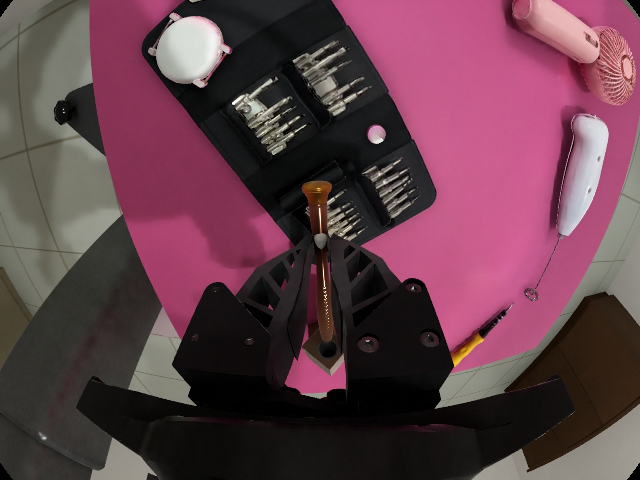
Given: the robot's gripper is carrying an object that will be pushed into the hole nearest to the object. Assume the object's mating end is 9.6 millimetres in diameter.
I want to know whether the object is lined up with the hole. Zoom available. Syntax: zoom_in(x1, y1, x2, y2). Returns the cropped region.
zoom_in(280, 270, 380, 370)
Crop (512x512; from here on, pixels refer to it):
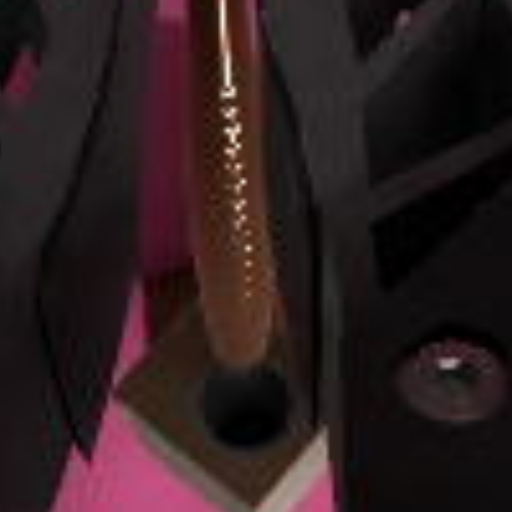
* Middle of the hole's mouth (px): [245, 404]
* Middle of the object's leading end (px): [240, 354]
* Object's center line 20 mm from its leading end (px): [231, 228]
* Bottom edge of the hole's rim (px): [246, 448]
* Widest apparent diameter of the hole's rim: 91 px
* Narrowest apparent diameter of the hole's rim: 86 px
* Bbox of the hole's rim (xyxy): [200, 361, 291, 448]
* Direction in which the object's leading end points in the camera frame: [0.07, 0.92, 0.39]
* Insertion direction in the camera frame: [0.05, 0.55, 0.83]
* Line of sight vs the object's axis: 46°
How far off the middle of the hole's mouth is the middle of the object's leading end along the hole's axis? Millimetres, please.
Hard to tell when looking along the axis: probably 0 to 16 mm. A side view would settle it.
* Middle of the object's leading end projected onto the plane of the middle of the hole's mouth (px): [242, 369]
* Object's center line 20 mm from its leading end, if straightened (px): [235, 316]
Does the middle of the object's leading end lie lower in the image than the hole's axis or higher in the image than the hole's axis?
Higher
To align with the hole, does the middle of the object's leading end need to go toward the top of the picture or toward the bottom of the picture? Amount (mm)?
4.7 mm down
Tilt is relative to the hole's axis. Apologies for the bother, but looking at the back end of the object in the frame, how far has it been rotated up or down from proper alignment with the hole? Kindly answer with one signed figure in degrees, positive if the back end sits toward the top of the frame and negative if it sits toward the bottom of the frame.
+34°
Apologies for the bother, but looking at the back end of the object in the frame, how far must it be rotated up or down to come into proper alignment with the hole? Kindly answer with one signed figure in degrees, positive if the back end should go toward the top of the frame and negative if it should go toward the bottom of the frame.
-34°
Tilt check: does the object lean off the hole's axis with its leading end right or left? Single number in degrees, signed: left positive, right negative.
-1
